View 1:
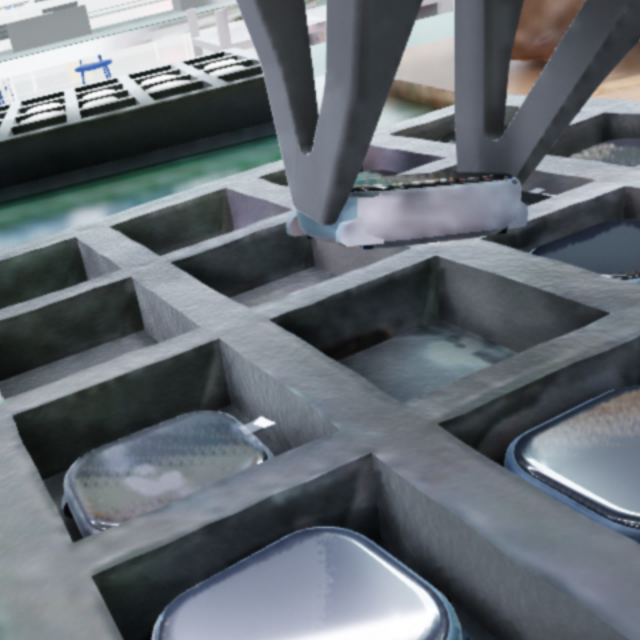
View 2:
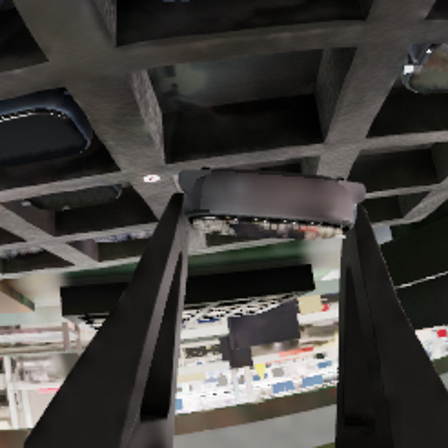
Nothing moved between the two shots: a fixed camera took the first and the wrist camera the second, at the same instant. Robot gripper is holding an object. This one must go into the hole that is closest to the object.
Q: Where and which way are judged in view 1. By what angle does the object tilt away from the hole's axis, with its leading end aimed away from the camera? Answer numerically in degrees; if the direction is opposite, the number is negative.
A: -13
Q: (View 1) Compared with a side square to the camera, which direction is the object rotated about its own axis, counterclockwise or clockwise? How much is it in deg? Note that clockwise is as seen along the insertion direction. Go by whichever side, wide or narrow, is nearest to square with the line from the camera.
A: Counterclockwise, 34°
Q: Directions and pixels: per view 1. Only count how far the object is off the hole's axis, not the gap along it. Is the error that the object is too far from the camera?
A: No
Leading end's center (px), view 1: [402, 239]
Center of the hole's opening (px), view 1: [423, 317]
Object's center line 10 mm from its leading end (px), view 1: [403, 196]
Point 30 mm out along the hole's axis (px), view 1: [415, 203]
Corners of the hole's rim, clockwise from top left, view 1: [265, 319], [437, 255], [615, 314], [402, 404]
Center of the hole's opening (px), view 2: [243, 113]
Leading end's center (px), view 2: [269, 180]
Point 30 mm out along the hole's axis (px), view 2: [257, 209]
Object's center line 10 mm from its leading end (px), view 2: [267, 216]
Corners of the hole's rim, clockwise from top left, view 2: [123, 71], [358, 45], [324, 143], [163, 164]
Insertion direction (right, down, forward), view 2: [-0.16, -0.95, 0.27]
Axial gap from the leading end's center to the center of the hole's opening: 22.4 mm
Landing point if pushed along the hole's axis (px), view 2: [258, 111]
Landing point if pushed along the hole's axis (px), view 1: [409, 323]
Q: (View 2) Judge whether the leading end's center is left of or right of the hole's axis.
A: Right
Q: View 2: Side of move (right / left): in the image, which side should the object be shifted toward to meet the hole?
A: Left
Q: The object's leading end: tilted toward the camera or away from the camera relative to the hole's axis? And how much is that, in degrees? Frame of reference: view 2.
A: Toward, 6°
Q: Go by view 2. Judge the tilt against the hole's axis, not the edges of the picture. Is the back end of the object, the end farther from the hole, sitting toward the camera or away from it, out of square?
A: Away from it
